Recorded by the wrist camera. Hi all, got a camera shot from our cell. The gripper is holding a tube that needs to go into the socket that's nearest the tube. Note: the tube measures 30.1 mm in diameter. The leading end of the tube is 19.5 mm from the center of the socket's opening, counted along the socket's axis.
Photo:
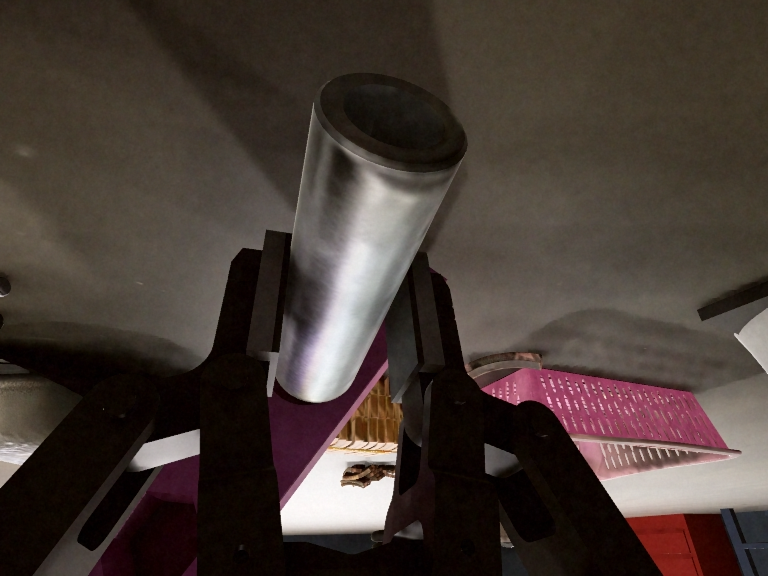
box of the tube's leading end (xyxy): [272, 328, 356, 403]
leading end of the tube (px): [315, 363]
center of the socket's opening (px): [306, 364]
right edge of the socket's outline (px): [346, 371]
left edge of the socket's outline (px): [265, 358]
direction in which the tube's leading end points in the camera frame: [-0.26, 0.59, 0.76]
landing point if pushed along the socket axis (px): [311, 381]

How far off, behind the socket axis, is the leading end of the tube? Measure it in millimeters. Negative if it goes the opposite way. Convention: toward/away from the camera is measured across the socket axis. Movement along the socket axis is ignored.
-6

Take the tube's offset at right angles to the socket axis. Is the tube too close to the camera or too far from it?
Too close

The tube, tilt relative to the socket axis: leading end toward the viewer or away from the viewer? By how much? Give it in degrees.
toward, 7°

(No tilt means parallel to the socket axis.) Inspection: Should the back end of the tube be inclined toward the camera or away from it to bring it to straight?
The back end should be inclined 7° toward the camera.

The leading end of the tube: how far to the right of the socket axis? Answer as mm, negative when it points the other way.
3

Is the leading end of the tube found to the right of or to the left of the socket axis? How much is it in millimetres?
right, 3 mm

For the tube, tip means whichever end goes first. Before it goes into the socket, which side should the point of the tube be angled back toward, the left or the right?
It should be angled back toward the right.

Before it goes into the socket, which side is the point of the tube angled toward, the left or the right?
It's angled toward the left.
